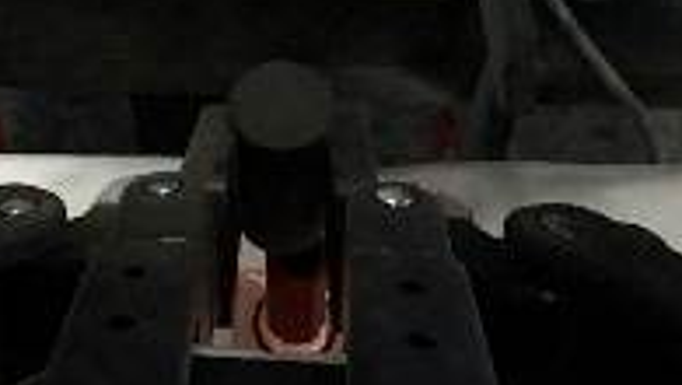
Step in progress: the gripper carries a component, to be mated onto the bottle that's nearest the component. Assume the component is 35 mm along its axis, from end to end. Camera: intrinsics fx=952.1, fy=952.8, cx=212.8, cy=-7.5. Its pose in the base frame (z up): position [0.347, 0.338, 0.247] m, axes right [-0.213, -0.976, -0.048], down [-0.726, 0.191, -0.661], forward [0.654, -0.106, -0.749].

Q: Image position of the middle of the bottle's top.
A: [297, 255]
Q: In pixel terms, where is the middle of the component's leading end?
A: [282, 212]
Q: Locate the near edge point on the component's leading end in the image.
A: [280, 255]
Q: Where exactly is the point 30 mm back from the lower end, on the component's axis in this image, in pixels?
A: [281, 119]
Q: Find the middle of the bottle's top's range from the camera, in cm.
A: 18.9 cm
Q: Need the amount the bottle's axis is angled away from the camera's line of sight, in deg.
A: 26 degrees
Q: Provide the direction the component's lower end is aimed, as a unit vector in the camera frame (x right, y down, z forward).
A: [0.06, 0.66, 0.75]
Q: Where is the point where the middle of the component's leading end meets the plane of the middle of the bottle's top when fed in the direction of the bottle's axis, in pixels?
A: [281, 245]
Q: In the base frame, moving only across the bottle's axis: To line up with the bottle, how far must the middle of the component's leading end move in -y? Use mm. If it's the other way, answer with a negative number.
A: +2.4
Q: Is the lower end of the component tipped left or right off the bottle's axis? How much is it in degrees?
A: 0 degrees
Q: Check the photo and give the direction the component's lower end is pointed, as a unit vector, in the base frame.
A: [0.00, -0.01, -1.00]
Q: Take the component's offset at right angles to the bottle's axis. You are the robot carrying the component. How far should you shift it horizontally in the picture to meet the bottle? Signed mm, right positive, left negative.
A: +3.1 mm
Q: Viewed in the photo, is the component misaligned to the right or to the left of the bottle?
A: Left
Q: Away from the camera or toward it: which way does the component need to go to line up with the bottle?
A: toward
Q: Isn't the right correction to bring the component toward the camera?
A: Yes
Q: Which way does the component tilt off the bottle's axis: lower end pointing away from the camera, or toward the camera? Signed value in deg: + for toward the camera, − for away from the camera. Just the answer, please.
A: 0
